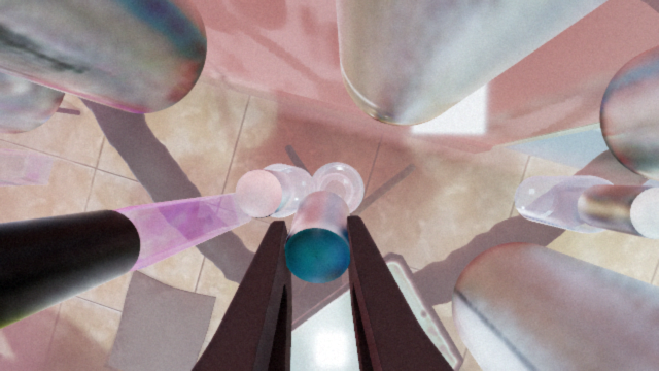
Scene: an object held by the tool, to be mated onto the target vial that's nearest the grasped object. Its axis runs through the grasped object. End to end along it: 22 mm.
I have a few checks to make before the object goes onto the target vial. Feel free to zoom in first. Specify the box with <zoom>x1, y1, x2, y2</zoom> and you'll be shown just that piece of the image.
<zoom>240, 150, 390, 300</zoom>
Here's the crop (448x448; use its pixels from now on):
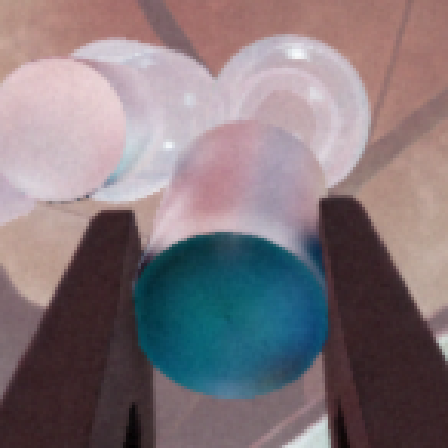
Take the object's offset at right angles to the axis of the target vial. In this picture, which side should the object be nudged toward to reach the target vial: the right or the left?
It should be nudged toward the right.
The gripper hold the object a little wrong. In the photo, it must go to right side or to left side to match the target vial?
Right side
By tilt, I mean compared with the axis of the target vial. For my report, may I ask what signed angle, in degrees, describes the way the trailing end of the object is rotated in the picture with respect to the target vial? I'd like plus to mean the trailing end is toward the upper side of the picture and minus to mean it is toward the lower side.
-20°
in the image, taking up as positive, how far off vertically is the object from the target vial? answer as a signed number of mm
-6 mm
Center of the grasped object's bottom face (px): [248, 194]
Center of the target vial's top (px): [282, 124]
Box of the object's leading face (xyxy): [169, 120, 327, 263]
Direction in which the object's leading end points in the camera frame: [0.05, -0.37, 0.93]
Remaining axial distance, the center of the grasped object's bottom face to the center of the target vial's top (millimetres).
Unclear from nearly end-on: roughly 8 to 20 mm. A look from the side would settle it.
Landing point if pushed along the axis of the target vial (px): [259, 176]
